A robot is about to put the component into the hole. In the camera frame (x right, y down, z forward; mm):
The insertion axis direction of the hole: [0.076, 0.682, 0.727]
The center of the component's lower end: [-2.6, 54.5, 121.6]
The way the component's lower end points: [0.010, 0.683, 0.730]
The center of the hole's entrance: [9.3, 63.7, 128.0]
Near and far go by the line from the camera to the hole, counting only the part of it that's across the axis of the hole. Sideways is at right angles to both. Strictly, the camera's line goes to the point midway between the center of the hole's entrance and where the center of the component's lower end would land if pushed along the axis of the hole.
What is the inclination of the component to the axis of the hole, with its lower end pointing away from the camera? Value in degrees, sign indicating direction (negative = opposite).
1
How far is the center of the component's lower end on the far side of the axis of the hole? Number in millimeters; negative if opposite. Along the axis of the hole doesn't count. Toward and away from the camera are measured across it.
4.0
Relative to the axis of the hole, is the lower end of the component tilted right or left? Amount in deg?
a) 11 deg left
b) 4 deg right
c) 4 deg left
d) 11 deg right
c
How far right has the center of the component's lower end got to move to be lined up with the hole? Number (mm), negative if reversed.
10.5
